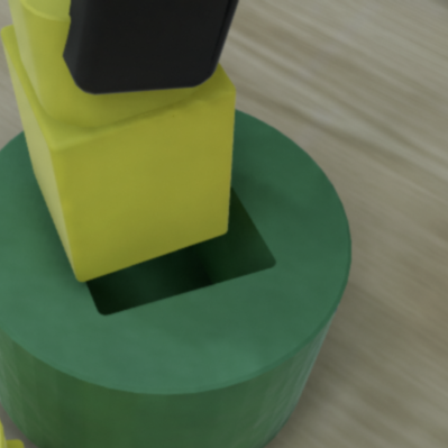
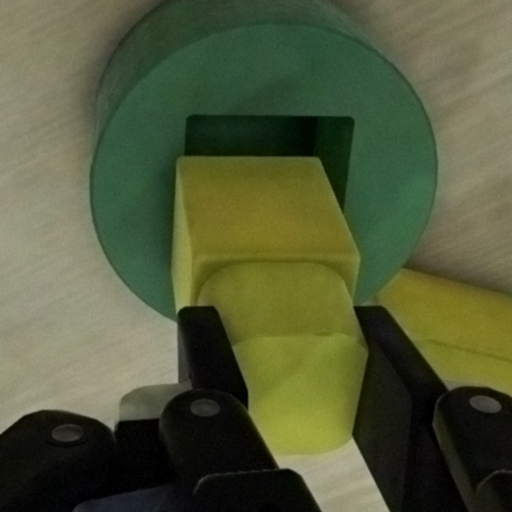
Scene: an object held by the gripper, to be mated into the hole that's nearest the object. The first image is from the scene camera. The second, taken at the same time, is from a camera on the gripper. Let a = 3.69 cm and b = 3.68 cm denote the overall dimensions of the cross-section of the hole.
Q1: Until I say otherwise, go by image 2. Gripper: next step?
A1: Tilt the object's tail end 6.0 deg toward the viewer, pivoting on its leading end. Shift the object 6.1 mm to the right and 2.7 mm toward the viewer. Then slide it straight in.
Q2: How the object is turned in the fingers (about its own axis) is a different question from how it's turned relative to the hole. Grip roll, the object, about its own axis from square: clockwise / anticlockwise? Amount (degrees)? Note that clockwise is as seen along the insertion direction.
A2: 0.0 deg
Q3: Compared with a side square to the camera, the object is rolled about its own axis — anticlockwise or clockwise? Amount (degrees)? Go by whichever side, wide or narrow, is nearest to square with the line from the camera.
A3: clockwise, 16.7 deg
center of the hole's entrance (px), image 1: (156, 220)
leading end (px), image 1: (127, 200)
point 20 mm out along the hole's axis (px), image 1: (162, 150)
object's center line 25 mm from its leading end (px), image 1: (118, 112)
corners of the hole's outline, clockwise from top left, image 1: (43, 179), (203, 139), (279, 265), (100, 317)
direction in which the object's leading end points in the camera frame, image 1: [0.09, 0.55, 0.83]
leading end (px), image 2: (243, 217)
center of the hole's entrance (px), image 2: (264, 193)
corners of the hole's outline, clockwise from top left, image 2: (186, 114), (355, 116), (336, 265), (179, 264)
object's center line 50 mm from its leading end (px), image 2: (280, 365)
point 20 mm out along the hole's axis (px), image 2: (278, 233)
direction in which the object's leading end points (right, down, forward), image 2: [-0.05, -0.53, 0.84]
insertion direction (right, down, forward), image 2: [-0.04, -0.44, 0.90]
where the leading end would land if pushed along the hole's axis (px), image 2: (241, 211)
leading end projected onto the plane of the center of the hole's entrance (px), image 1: (126, 209)
